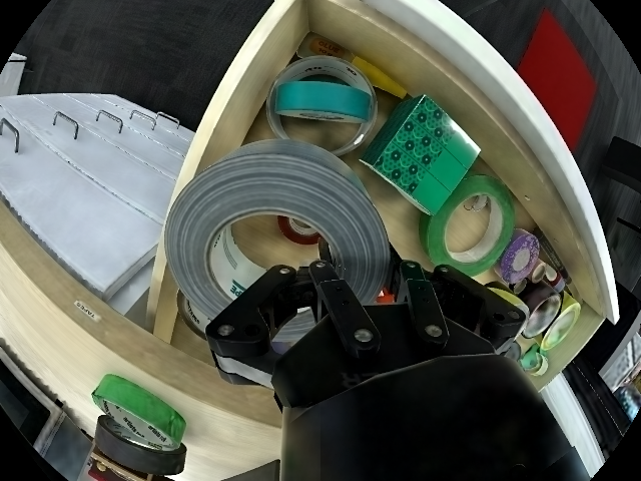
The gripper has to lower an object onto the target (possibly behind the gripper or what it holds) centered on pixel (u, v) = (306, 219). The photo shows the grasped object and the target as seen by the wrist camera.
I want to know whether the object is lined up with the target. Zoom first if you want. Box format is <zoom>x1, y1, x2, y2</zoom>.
<zoom>190, 80, 480, 370</zoom>
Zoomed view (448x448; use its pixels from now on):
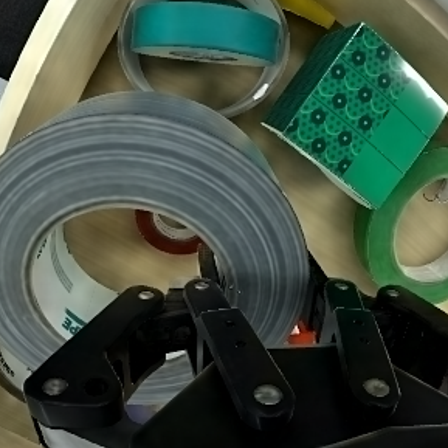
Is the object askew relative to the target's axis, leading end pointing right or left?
left
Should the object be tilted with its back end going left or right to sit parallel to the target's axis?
left
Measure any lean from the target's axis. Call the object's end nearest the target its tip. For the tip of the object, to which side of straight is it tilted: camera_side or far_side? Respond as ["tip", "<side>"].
["tip", "camera_side"]
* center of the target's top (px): (179, 215)
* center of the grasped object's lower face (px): (139, 235)
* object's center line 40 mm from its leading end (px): (129, 285)
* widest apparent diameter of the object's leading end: 278 px
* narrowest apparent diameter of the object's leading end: 245 px
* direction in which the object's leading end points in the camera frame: [-0.03, -0.52, 0.85]
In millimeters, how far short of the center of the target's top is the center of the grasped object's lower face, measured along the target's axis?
Can't tell exactly from this far: roughly 27 to 51 mm. A closer look would help.
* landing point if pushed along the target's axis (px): (150, 207)
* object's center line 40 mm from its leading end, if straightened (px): (125, 274)
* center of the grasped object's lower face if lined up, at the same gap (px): (175, 245)
